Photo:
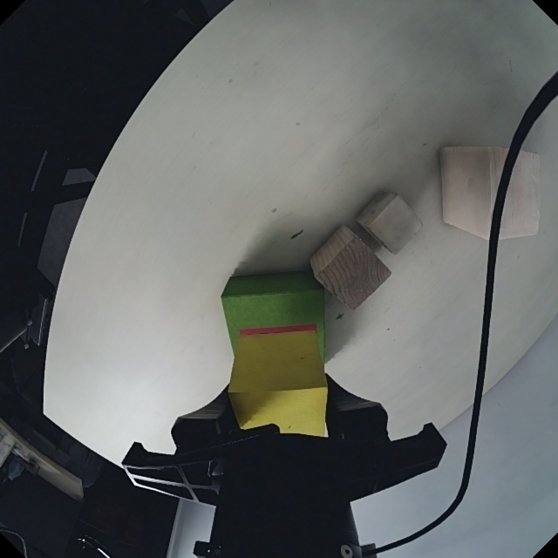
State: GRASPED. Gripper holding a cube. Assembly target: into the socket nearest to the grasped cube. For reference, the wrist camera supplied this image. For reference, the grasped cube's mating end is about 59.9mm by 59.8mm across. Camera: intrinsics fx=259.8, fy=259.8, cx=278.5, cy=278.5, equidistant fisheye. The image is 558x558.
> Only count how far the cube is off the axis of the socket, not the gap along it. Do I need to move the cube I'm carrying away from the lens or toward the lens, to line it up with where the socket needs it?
I need to move it away from the lens.
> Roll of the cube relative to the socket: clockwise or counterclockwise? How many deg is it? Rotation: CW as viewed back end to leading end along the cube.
1° clockwise
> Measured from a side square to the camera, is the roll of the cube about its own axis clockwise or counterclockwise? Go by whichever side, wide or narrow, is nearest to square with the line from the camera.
counterclockwise
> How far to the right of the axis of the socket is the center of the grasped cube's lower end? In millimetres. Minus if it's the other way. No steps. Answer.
-1.3
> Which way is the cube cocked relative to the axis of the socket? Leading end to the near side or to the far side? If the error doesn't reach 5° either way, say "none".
none
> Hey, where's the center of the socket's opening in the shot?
[280, 357]
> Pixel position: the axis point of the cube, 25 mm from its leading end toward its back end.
[279, 382]
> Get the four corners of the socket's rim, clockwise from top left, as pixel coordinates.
[245, 334], [310, 329], [311, 376], [255, 379]
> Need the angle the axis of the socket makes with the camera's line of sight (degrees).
40
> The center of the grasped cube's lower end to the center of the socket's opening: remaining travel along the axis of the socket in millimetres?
35.4 mm
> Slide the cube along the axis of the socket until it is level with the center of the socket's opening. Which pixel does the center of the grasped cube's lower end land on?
[279, 337]
